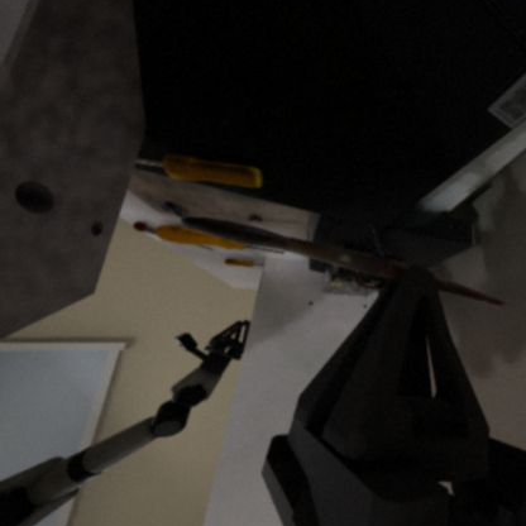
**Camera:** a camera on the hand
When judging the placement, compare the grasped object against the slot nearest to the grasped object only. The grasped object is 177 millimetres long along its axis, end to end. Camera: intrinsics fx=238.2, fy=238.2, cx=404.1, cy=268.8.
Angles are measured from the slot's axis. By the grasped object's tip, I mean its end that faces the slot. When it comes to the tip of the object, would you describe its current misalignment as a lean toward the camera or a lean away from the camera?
Away
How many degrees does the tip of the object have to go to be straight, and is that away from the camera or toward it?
9.0°, toward the camera
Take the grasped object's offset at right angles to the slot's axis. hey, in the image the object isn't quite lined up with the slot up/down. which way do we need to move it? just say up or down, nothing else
down
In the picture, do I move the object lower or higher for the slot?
Move it lower in the picture.
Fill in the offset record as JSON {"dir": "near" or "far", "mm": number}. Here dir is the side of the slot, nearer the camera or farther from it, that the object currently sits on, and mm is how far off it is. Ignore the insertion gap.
{"dir": "far", "mm": 2.7}
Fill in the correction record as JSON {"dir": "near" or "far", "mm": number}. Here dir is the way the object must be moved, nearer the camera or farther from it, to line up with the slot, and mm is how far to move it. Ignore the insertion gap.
{"dir": "near", "mm": 2.7}
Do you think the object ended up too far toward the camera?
No
